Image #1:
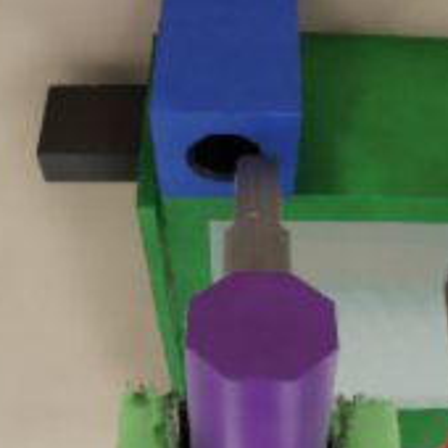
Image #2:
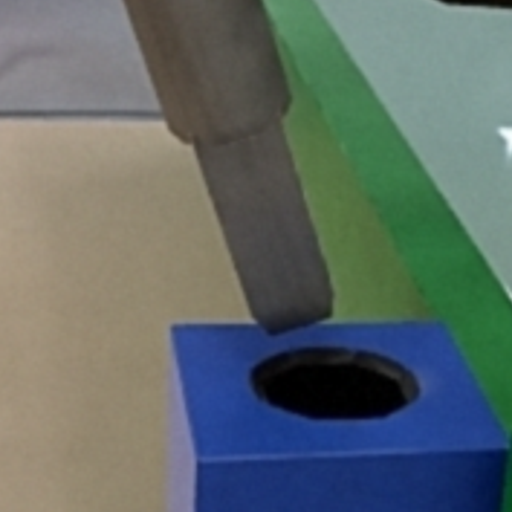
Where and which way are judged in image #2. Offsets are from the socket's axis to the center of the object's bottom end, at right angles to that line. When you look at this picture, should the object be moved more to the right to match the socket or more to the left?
right
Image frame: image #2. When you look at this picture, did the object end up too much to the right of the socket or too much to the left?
left
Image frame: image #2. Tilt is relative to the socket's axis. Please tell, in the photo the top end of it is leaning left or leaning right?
left
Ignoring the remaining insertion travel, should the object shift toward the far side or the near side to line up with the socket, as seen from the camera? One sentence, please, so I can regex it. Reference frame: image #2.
It should shift toward the near side.
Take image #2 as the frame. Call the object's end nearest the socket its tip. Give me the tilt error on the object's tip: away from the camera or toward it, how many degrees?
Away from the camera, 4°
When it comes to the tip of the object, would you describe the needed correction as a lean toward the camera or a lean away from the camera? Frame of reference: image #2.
Toward
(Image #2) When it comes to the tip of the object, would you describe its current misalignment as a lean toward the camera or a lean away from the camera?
Away
